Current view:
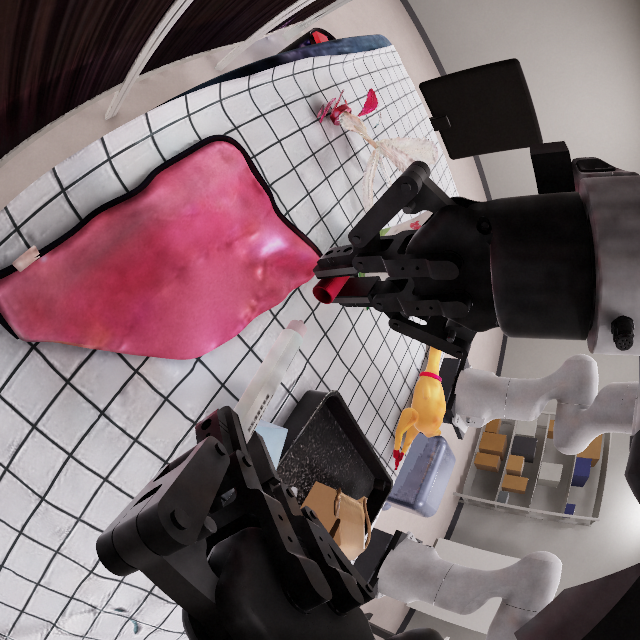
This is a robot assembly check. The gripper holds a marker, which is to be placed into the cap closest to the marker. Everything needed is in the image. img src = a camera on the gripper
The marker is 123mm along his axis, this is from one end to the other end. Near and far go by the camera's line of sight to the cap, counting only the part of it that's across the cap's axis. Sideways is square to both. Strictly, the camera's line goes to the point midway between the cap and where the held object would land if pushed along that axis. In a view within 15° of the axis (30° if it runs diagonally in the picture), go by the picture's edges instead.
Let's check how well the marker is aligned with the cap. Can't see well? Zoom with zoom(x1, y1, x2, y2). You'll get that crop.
zoom(230, 270, 340, 380)
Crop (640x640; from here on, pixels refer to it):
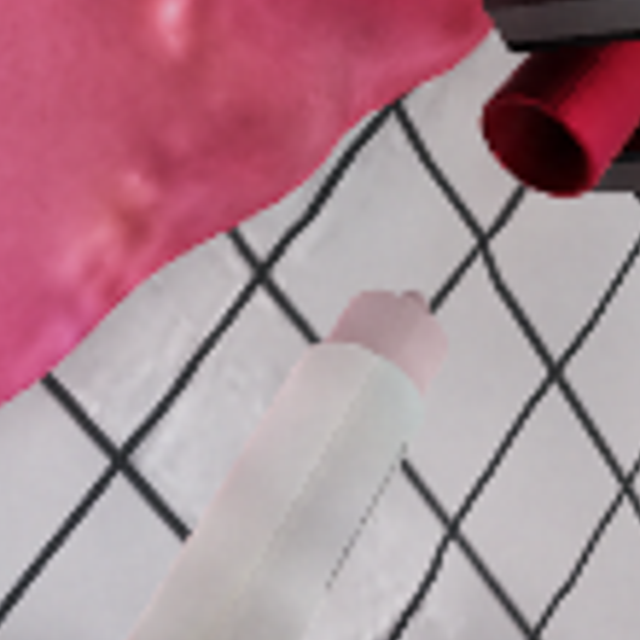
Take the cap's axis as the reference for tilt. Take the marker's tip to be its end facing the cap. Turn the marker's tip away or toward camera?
toward
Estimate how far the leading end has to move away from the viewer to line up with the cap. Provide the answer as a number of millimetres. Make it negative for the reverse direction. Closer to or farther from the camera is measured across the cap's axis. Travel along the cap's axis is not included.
-2.9
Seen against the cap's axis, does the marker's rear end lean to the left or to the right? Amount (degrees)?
6 deg right
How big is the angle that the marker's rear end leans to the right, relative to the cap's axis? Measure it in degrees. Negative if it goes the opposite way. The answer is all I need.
6
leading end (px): [418, 294]
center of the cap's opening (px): [536, 148]
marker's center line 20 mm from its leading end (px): [344, 420]
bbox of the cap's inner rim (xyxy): [486, 103, 586, 193]
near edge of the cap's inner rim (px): [558, 121]
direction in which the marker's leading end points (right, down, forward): [0.36, -0.67, 0.65]
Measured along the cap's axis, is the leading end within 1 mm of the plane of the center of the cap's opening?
no
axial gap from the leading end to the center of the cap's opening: 24.1 mm
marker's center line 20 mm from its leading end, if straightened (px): [319, 419]
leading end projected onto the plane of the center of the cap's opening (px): [526, 158]
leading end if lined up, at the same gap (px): [427, 285]
